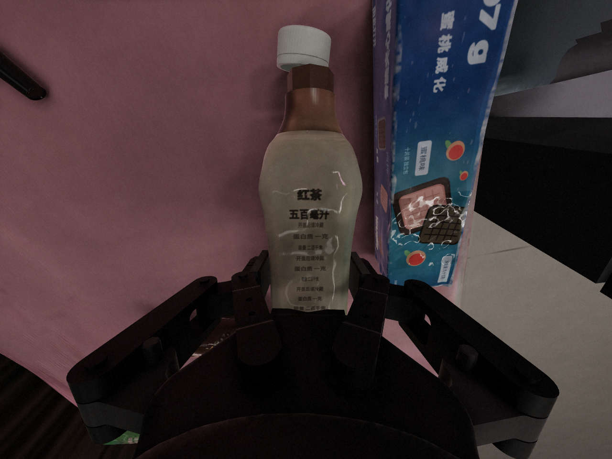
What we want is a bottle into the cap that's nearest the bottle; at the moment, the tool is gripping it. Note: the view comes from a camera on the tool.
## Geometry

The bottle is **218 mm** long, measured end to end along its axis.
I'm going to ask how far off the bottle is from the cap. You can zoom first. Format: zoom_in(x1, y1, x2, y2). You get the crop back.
zoom_in(240, 30, 460, 250)
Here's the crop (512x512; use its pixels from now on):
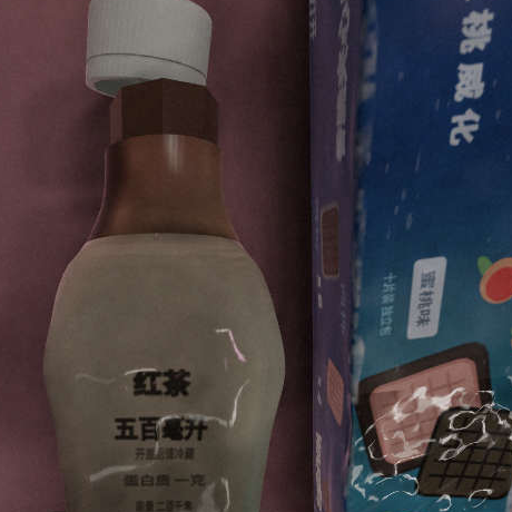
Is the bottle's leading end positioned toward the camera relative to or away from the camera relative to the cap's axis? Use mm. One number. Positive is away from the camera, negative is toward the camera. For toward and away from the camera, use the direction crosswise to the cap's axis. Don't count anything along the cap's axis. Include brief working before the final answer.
Leading end at [164, 104], cap at [145, 92]
Gap along the axis ≈ 4.5 mm
Pushed straight in, it lands at [166, 80]
Its miss has a component of 15.0 px toward the camera
Scale that way ≈ 0.88 px/mm
Offset = 15.0 / 0.88 = 17.0 mm
So: -17.0
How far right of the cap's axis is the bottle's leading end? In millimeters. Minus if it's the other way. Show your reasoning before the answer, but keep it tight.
Leading end at [164, 104], cap at [145, 92]
Gap along the axis ≈ 4.5 mm
Pushed straight in, it lands at [166, 80]
Its miss has a component of 20.1 px right
Scale that way ≈ 4.06 px/mm
Offset = 20.1 / 4.06 = 5.0 mm
So: 5.0
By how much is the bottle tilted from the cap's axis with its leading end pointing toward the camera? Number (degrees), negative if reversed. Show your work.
If it were straight, the bottle would be seen about 81° from end-on
It's seen about 69° from end-on
Its rear end leans 81 - 69 = 12° toward the camera, so its leading end points away from the camera
So: -12
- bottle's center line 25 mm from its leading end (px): [163, 221]
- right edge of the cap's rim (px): [196, 99]
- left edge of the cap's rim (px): [93, 85]
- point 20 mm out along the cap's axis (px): [138, 181]
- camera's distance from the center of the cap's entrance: 15.8 cm
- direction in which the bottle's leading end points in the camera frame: [0.00, -0.96, -0.28]
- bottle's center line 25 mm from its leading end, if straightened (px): [153, 222]
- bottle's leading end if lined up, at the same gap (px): [143, 114]
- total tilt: 14°
